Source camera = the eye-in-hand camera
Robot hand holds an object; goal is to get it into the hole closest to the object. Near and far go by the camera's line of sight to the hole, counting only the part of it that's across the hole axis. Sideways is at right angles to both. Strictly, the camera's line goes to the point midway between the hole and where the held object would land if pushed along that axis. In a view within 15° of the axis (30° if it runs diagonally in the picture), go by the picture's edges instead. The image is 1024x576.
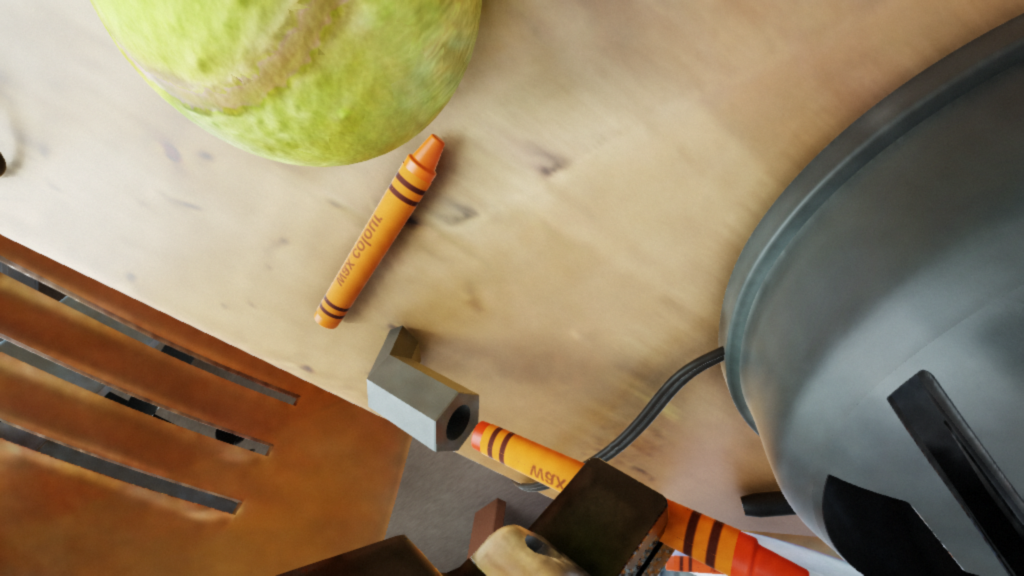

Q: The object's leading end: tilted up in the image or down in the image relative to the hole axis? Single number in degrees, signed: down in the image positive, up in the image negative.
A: 4.6
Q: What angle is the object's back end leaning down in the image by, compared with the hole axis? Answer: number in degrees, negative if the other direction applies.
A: -4.6
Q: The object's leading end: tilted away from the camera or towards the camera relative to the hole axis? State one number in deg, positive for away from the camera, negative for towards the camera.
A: 7.5
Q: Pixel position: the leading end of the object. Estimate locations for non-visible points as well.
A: x=477, y=434
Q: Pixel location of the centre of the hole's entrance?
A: x=458, y=422
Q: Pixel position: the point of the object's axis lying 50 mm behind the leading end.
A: x=628, y=503
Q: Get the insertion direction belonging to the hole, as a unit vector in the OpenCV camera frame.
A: [-0.78, -0.26, 0.57]
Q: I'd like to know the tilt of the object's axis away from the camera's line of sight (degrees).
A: 51.0 degrees
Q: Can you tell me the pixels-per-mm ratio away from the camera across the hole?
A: 1.8
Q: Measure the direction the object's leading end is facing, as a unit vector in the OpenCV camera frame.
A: [-0.75, -0.12, 0.64]
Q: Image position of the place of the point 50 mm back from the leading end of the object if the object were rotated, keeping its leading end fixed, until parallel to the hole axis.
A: x=629, y=524
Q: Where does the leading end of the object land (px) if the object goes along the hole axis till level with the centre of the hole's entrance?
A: x=457, y=422
